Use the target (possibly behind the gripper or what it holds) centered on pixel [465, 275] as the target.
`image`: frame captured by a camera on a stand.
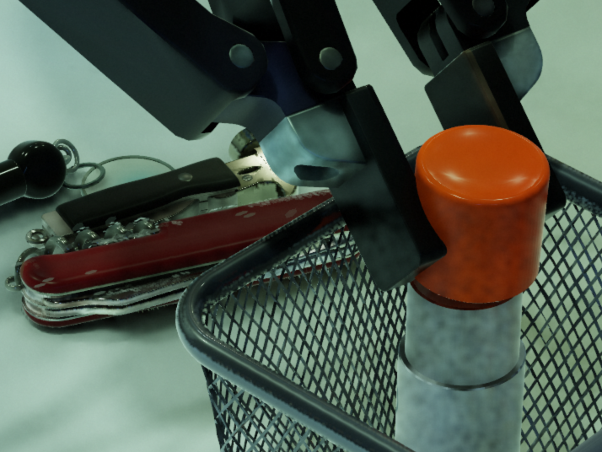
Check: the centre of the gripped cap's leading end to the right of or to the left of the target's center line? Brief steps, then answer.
Lower end at x=472, y=261, target at x=465, y=275
Gap along the axis ≈ 4.4 mm
Pushed straight on, it lands at x=471, y=279
Its miss has a component of 5.7 px to the right
Scale that way ≈ 4.91 px/mm
Offset = 5.7 / 4.91 = 1.2 mm
So: right
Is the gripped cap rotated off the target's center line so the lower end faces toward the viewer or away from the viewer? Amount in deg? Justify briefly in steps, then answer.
If it were straight, the gripped cap would be seen about 55° from end-on
It's seen about 52° from end-on
Its top leans 55 - 52 = 3° toward the viewer, so its lower end points away from the viewer
So: away, 3°
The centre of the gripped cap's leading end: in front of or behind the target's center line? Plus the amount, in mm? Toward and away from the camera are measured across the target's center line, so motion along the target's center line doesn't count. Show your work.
Lower end at x=472, y=261, target at x=465, y=275
Gap along the axis ≈ 4.4 mm
Pushed straight on, it lands at x=471, y=279
Its miss has a component of 3.4 px toward the viewer
Scale that way ≈ 2.86 px/mm
Offset = 3.4 / 2.86 = 1.2 mm
So: in front, 1.2 mm
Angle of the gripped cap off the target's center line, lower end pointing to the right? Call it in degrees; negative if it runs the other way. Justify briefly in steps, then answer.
Lower end at x=472, y=261
20 mm back along its center line: x=481, y=183
If it were straight, that would be at x=476, y=180
The difference has a component of 5.1 px to the right
At about 5.02 px/mm, that's 5.1 / 5.02 = 1.0 mm
Its top leans asin(1.0 / 20) = 3° that way, so its lower end points to the left
So: -3
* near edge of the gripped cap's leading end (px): x=470, y=303
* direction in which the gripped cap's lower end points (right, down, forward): [-0.07, 0.78, 0.63]
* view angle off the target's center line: 54°
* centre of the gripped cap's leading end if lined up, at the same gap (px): x=466, y=258
